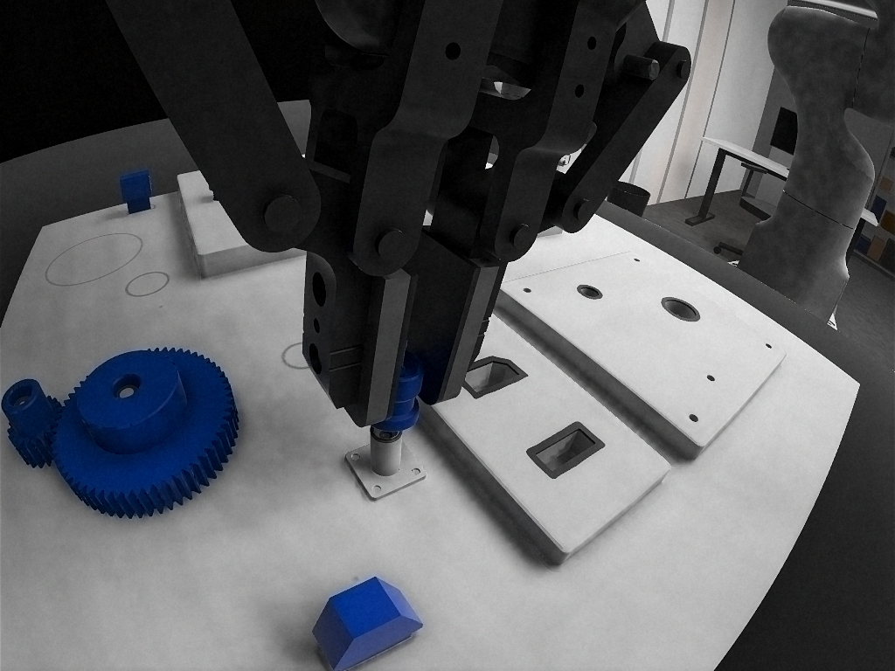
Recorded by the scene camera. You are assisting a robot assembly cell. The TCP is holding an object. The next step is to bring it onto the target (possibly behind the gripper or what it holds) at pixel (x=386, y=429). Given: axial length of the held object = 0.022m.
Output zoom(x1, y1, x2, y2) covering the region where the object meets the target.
zoom(340, 360, 440, 460)
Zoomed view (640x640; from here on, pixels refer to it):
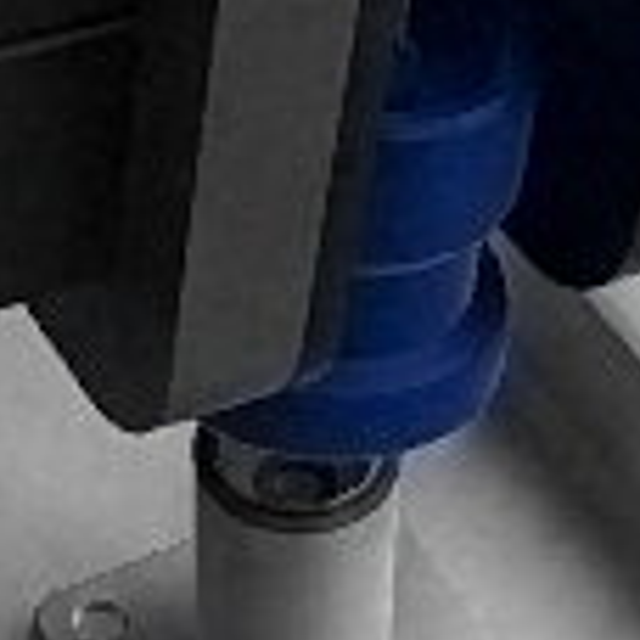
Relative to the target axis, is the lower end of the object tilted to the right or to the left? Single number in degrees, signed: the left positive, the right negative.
4
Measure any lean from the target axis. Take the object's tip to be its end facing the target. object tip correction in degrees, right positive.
4
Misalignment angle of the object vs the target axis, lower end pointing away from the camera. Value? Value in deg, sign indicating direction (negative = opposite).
-6
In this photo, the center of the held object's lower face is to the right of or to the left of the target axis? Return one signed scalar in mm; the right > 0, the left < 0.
1
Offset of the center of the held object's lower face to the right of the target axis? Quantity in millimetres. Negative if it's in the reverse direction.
1
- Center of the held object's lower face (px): (315, 340)
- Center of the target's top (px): (296, 444)
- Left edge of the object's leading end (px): (126, 321)
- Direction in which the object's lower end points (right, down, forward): [-0.18, 0.86, 0.49]
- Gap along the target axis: 6 mm
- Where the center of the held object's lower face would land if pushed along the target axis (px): (311, 445)
